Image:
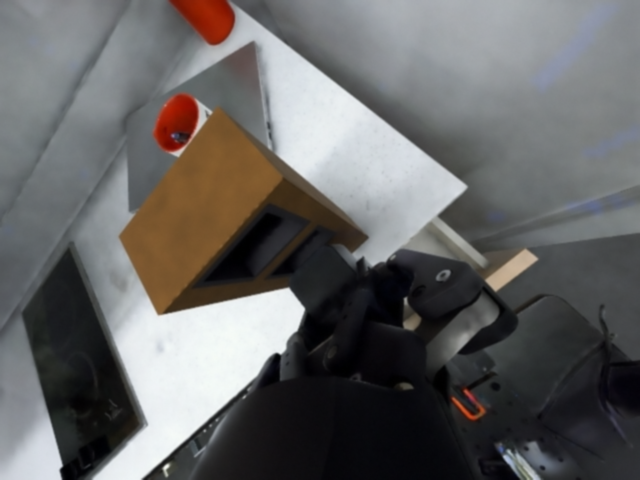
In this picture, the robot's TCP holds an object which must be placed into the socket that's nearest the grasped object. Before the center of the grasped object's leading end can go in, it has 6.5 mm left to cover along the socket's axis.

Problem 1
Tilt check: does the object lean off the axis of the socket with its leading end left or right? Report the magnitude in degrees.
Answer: 0°

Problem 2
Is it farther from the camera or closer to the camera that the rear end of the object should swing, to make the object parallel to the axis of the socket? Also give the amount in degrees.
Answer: 4° closer

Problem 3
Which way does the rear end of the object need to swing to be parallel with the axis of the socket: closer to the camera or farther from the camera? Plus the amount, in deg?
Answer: 4° closer

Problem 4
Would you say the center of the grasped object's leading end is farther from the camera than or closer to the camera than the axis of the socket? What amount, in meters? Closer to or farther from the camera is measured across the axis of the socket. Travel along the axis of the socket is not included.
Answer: Hard to tell from this view: somewhere between 0.0020 m closer and 0.0090 m farther. I'd look again from closer, or from another side.

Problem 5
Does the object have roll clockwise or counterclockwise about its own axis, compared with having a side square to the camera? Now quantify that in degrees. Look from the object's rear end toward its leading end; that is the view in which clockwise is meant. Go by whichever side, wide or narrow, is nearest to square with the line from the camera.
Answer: 18° counterclockwise

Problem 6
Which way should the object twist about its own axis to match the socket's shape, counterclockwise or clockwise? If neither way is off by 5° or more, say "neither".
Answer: neither
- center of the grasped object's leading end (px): (313, 259)
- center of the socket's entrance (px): (303, 254)
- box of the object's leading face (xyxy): [286, 242, 336, 277]
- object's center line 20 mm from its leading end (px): (329, 277)
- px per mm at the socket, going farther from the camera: 0.4
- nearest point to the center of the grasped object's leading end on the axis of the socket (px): (308, 260)
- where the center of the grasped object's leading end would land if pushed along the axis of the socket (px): (309, 253)
